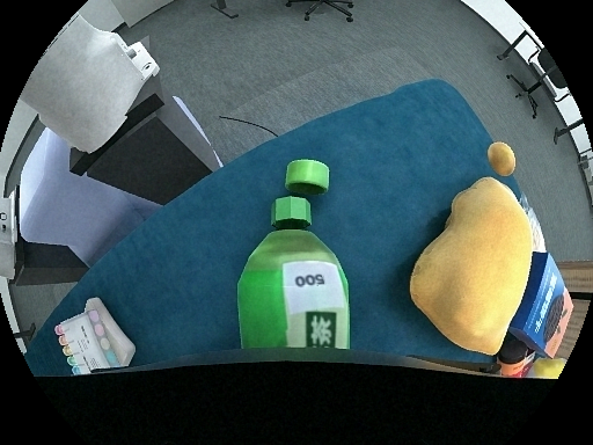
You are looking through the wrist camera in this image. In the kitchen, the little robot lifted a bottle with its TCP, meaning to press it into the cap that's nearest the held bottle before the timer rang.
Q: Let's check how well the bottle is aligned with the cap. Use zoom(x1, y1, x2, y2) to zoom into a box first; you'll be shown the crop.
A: zoom(210, 120, 410, 320)
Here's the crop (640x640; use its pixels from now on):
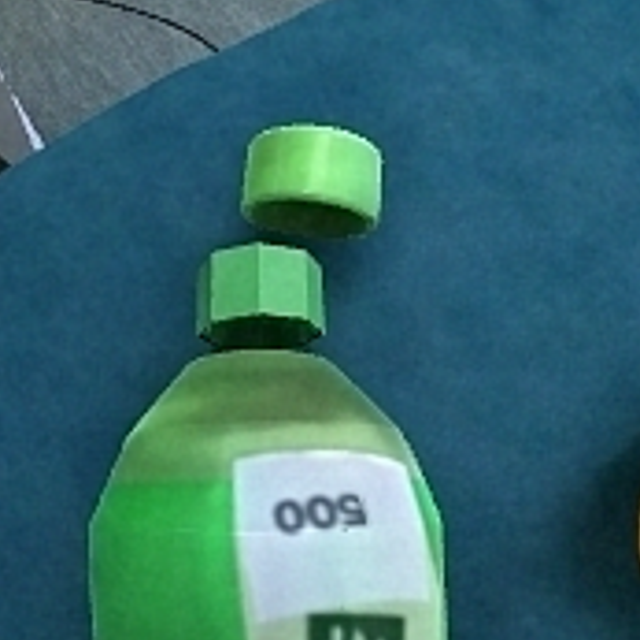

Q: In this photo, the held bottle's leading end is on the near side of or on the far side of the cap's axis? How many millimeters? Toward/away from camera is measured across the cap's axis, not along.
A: Unclear from this view: somewhere between 10.0 mm to the near side and 2.0 mm to the far side. A closer look or another angle would help.

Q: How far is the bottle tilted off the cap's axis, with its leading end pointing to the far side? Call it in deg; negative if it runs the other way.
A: 10

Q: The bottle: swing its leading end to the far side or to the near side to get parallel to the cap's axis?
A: Near side

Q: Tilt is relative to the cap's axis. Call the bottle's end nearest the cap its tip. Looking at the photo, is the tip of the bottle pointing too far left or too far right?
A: It's pointing too far left.

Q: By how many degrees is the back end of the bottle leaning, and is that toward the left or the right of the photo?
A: 7°, toward the right.
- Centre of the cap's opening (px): [309, 219]
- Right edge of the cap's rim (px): [369, 227]
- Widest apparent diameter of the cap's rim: 122 px
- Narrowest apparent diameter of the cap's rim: 36 px
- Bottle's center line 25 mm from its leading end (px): [261, 386]
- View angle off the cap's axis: 73 degrees
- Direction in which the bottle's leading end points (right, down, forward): [-0.02, -0.95, 0.30]
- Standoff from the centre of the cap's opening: 13.6 mm
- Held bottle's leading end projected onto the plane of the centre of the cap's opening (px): [267, 206]
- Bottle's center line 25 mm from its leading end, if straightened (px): [245, 388]
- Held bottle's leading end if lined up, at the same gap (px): [303, 279]
